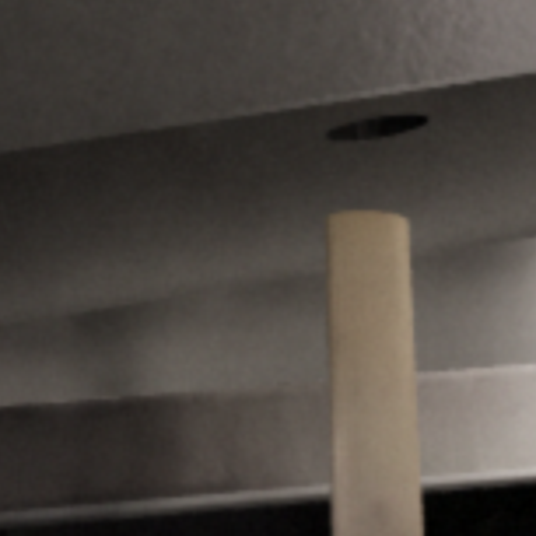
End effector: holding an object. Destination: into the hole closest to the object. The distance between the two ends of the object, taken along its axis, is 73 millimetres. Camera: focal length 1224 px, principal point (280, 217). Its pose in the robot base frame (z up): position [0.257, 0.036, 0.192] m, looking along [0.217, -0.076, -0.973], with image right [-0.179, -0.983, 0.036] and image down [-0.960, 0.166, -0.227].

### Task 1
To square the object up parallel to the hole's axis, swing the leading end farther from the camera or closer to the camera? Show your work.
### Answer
If it were straight, the object would be seen about 78° from end-on
It's seen about 69° from end-on
Its rear end leans 78 - 69 = 9° closer to the camera, so its leading end points farther from the camera
=> closer

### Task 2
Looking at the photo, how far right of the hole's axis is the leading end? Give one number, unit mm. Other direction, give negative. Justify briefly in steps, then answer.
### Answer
Leading end at (366, 220), hole at (377, 128)
Gap along the axis ≈ 8.0 mm
Pushed straight in, it lands at (350, 144)
Its miss has a component of 28.7 px left
Scale that way ≈ 10.14 px/mm
Offset = 28.7 / 10.14 = 2.8 mm
=> -2.8

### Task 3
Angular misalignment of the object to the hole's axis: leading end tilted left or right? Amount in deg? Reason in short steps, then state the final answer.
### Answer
Leading end at (366, 220)
30 mm back along its center line: (377, 530)
If it were straight, that would be at (428, 527)
The difference has a component of 48.8 px left
At about 10.88 px/mm, that's 48.8 / 10.88 = 4.5 mm
Its rear end leans asin(4.5 / 30) = 9° that way, so its leading end points right
=> right, 9°

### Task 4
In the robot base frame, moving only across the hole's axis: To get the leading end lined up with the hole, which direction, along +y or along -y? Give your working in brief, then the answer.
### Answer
Move right ≈ 2.8 mm, along [0.00, -0.99, 0.16]
Move farther from the camera ≈ -3.8 mm, along [0.00, -0.16, -0.99]
y: 2.8 × -0.99 + -3.8 × -0.16 = -2.2 mm
=> -y

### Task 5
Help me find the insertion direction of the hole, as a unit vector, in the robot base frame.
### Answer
[1.00, 0.00, 0.00]

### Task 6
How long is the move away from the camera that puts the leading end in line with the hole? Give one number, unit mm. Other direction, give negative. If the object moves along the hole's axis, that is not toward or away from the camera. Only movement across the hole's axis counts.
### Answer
-3.8

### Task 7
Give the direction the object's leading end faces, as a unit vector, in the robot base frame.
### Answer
[0.97, -0.17, -0.14]

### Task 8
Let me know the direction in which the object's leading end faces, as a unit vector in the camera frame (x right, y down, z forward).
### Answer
[-0.01, -0.93, 0.36]

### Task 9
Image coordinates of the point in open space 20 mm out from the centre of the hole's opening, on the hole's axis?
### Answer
(418, 329)

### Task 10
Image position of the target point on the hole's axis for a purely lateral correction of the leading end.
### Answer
(393, 206)
